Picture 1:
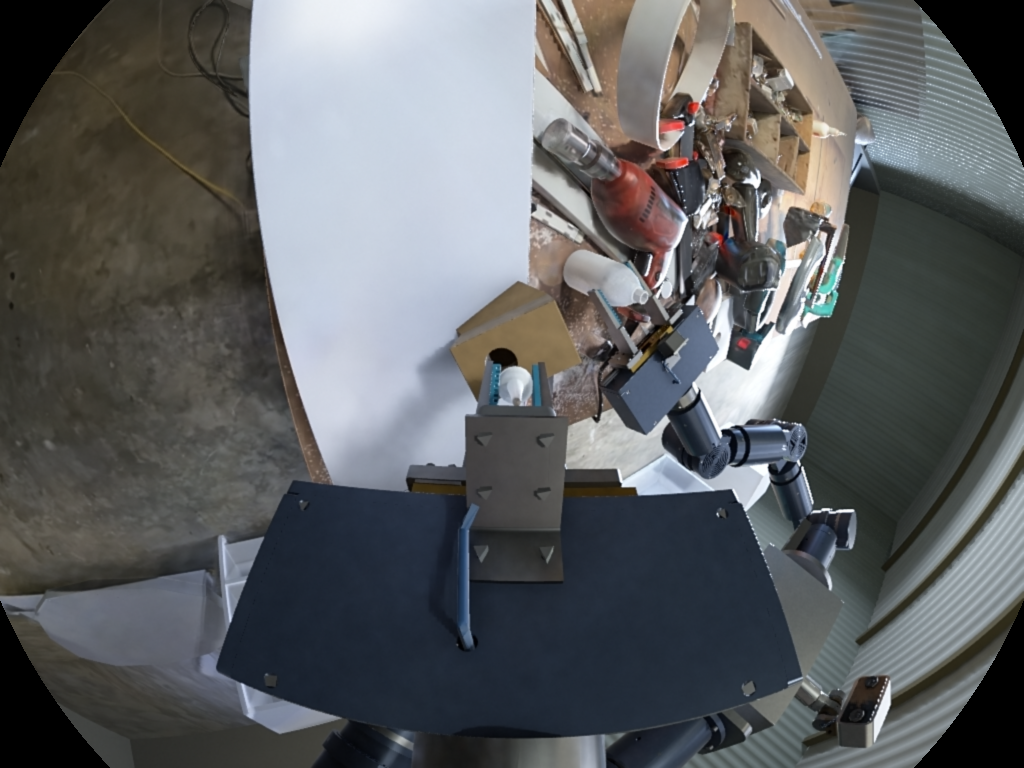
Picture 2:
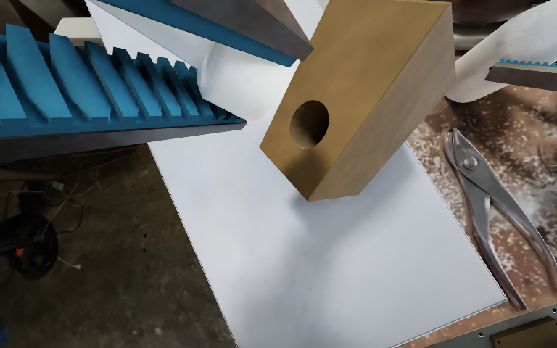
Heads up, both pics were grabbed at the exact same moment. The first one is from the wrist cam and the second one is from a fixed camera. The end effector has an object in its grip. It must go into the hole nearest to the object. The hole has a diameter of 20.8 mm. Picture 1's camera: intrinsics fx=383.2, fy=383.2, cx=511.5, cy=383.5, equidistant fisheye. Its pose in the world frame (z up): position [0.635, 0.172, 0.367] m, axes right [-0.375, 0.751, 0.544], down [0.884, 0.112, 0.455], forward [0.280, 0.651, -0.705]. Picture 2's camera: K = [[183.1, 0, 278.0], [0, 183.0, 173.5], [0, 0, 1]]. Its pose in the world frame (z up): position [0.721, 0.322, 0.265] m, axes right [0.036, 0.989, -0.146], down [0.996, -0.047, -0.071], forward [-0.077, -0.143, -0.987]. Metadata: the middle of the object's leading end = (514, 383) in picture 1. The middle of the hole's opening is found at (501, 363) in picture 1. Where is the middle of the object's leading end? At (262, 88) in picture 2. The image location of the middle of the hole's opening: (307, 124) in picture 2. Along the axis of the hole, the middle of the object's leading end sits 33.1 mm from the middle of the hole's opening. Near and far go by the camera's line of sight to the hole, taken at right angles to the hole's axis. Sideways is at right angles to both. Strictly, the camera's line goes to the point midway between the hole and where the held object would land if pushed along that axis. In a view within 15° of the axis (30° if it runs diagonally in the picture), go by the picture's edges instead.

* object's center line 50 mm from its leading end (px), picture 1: (516, 395)
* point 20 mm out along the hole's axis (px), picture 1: (500, 372)
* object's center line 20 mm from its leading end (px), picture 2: (185, 38)
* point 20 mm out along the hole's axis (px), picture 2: (274, 112)
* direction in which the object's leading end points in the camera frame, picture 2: [0.74, 0.22, 0.63]
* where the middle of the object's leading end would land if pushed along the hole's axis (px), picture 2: (326, 117)
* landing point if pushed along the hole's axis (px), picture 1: (515, 368)
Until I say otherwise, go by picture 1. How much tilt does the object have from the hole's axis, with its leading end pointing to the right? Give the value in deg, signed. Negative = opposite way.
-1
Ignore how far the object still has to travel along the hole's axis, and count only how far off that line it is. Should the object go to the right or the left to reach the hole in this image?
The left
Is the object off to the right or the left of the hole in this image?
The right
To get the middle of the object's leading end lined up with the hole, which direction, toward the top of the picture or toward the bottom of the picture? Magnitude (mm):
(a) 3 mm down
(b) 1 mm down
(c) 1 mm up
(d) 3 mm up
d
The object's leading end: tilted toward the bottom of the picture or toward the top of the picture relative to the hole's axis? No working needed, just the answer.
down
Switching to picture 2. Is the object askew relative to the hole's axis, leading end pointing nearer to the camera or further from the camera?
nearer
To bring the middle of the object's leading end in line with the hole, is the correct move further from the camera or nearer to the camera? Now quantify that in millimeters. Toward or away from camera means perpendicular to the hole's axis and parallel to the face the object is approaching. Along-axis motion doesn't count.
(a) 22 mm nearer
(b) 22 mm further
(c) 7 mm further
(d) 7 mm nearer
c
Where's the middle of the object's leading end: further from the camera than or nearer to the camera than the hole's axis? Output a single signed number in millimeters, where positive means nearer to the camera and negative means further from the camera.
7
